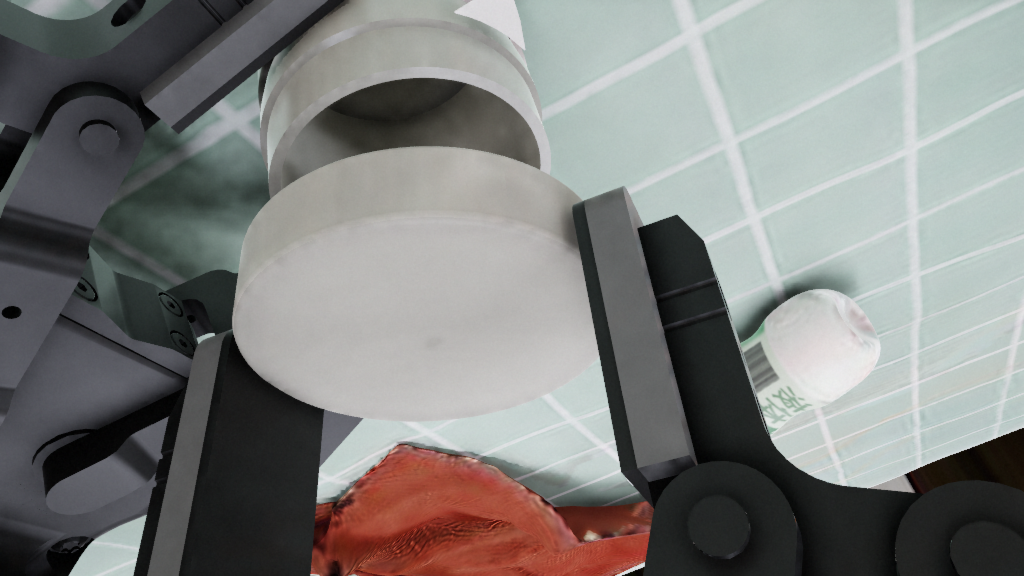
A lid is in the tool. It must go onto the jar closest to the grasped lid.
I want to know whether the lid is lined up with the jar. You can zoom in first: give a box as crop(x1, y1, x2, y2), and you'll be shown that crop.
crop(160, 0, 700, 540)
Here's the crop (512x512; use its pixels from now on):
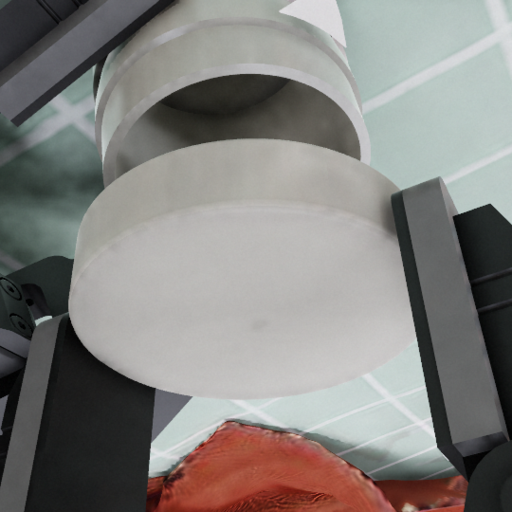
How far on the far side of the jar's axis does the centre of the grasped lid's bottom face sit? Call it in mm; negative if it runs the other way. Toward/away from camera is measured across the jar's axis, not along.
1
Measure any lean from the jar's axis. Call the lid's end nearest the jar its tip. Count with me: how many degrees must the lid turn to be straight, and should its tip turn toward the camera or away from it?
2 degrees, away from the camera.
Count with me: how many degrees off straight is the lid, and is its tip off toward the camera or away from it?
2 degrees, toward the camera.
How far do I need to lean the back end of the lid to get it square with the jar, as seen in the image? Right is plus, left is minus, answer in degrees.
7°
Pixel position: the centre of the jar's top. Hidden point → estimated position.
(242, 176)
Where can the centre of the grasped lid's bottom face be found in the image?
(255, 261)
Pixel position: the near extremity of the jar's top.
(220, 64)
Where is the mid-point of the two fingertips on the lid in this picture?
(256, 303)
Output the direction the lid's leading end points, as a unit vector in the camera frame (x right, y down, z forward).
[-0.10, -0.81, 0.58]
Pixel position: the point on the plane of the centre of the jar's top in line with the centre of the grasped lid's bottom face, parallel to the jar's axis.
(239, 179)
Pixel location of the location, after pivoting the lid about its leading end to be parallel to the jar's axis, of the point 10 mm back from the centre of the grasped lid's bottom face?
(265, 313)
